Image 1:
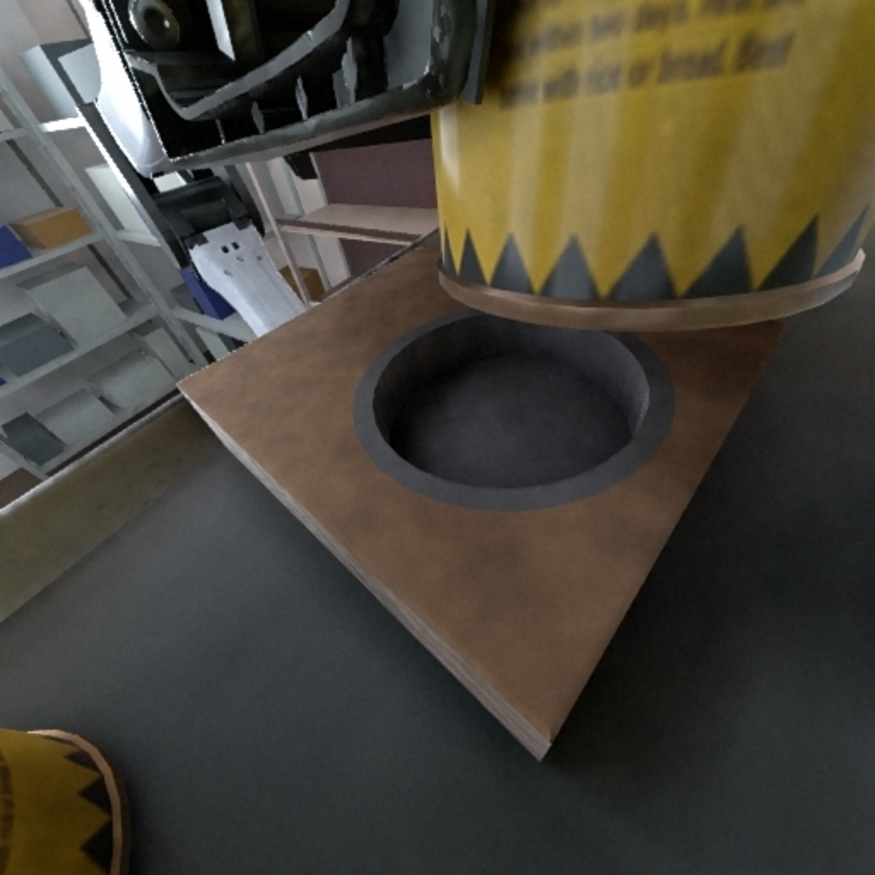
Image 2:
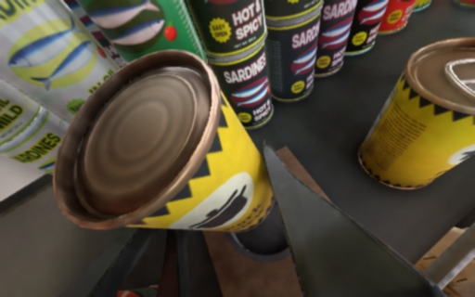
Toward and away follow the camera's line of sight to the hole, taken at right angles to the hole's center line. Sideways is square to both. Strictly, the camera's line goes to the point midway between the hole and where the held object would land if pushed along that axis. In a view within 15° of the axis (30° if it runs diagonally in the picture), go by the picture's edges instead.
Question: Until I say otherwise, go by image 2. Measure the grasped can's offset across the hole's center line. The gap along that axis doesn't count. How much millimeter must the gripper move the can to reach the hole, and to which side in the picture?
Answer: 7.9 mm to the right
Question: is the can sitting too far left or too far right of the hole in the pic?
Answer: too far left
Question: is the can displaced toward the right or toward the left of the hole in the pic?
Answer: toward the left
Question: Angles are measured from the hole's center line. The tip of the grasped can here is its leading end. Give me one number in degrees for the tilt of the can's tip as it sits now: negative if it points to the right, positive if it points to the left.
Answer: -9°
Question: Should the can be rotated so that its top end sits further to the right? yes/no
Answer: yes
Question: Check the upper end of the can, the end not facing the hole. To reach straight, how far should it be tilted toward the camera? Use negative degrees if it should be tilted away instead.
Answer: -4°
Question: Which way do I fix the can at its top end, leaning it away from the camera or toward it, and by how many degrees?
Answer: Away from the camera, 4°
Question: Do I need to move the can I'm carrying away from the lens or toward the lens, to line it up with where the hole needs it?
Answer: I need to move it toward the lens.
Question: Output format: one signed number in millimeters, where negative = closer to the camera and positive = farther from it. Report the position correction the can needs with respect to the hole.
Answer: -15.7
